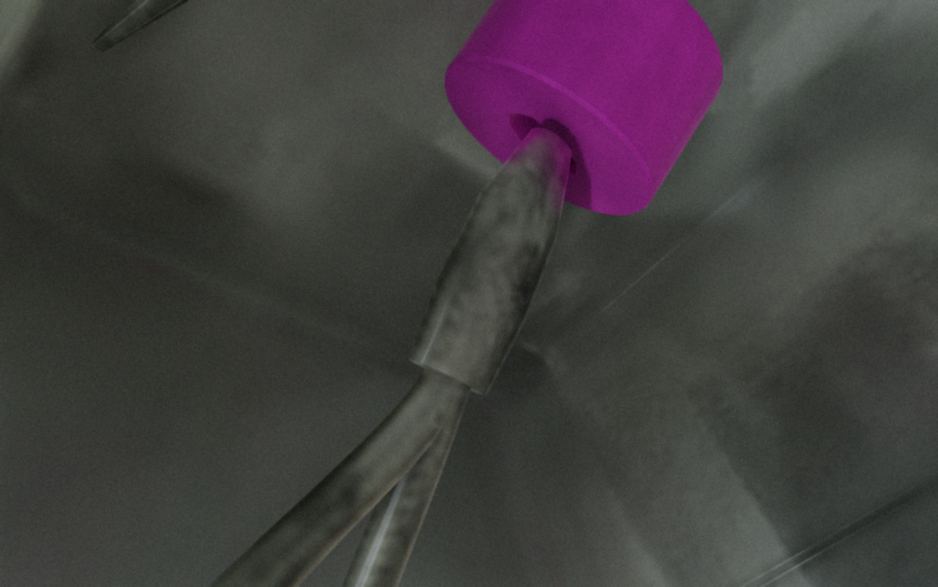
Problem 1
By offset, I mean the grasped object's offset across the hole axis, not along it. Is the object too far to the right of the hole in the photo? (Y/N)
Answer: Y
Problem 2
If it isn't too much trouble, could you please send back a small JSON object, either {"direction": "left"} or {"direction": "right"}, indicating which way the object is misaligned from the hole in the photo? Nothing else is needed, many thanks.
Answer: {"direction": "right"}
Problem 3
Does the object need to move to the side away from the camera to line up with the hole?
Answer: Yes
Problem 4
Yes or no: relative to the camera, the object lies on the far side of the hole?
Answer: No
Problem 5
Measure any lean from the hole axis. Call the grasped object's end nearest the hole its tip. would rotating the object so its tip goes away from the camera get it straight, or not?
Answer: no
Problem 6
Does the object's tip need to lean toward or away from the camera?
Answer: It needs to lean toward the camera.
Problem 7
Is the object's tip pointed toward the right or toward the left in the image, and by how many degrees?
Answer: Toward the left, 9°
